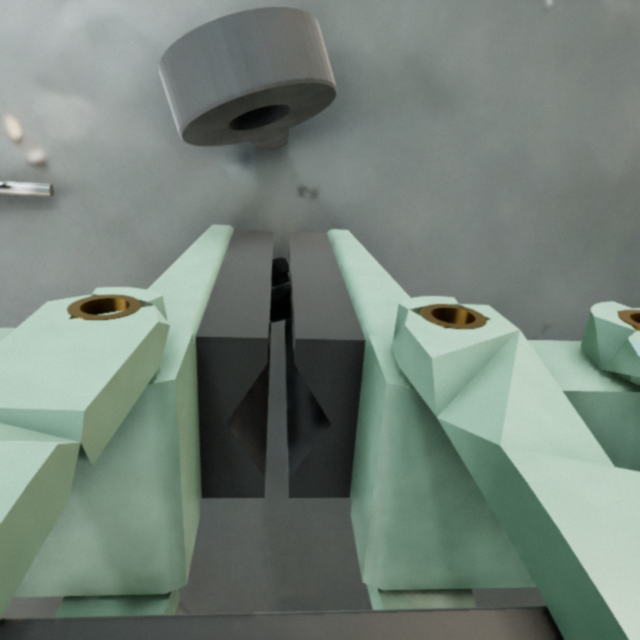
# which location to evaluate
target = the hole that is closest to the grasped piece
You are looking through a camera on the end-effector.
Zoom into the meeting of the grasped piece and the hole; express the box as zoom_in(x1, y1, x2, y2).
zoom_in(60, 30, 420, 390)
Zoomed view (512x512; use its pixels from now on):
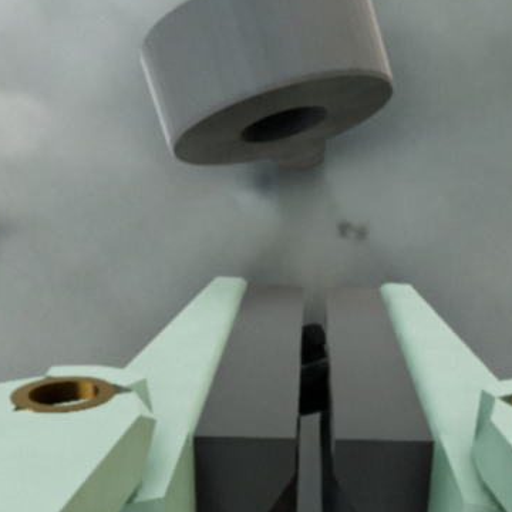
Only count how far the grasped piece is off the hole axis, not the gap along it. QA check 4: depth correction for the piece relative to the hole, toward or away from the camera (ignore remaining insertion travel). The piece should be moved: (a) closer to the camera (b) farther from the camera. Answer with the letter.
a
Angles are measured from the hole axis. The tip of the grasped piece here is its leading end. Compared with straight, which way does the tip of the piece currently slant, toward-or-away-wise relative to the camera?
Away from the camera
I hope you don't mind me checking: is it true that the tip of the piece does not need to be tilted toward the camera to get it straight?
No
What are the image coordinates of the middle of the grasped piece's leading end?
(302, 326)
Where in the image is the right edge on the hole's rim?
(329, 112)
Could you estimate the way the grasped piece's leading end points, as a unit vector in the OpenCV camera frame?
[-0.30, -0.95, -0.09]
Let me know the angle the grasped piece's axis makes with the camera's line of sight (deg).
87
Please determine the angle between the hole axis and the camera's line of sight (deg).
75
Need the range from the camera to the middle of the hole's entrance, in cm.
10.3 cm
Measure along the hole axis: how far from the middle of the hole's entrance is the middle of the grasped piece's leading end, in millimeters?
25.2 mm
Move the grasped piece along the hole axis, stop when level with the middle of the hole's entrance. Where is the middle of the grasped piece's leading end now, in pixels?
(245, 140)
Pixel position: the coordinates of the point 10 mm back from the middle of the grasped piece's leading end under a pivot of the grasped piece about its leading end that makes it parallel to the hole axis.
(323, 397)
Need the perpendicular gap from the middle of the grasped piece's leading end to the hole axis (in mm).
5.7
